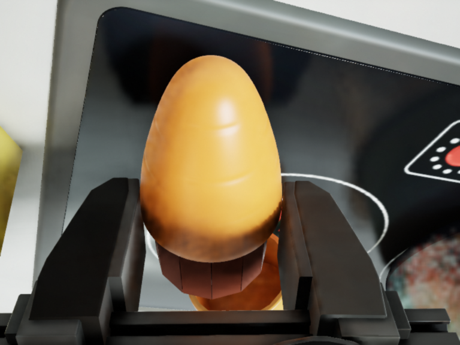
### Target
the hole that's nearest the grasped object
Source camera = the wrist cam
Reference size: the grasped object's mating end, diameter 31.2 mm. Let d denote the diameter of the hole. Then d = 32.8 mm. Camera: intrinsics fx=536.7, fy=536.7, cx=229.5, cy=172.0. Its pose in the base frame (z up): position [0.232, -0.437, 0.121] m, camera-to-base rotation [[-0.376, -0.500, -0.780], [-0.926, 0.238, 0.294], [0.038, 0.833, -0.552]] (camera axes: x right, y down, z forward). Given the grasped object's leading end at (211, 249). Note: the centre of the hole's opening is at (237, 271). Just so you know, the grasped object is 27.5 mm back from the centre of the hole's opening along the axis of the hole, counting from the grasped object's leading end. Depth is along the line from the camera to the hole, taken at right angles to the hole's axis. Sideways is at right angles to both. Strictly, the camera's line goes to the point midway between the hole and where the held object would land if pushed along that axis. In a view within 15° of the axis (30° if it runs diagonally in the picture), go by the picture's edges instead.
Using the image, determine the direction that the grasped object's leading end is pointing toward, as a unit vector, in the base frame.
[-0.91, 0.40, 0.11]
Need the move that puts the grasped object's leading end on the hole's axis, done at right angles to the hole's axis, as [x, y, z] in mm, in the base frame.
[-1.1, -2.3, -7.2]
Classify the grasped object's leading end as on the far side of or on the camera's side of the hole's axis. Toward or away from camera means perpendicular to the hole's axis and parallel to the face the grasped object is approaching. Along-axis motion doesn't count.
Camera's side
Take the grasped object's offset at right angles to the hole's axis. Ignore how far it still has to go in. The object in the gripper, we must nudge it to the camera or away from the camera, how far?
Away from the camera, 6 mm.
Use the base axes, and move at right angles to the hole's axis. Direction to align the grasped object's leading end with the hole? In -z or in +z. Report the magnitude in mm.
-z, 7 mm
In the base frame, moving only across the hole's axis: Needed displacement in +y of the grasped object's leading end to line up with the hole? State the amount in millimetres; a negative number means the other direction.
-2
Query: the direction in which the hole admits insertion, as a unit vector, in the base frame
[-0.98, 0.17, 0.10]
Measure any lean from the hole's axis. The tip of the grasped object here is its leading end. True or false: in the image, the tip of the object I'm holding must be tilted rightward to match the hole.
True
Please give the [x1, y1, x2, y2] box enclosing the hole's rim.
[190, 229, 286, 317]
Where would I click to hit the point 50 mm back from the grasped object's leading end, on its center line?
(211, 130)
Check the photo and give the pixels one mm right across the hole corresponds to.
2.9
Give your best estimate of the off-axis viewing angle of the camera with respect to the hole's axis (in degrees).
30°
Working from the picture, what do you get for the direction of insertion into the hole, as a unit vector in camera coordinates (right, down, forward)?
[0.21, 0.61, 0.76]
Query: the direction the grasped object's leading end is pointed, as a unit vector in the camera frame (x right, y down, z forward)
[-0.03, 0.64, 0.77]
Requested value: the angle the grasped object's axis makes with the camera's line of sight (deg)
32°
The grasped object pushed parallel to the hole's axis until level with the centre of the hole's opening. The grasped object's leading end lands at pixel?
(231, 291)
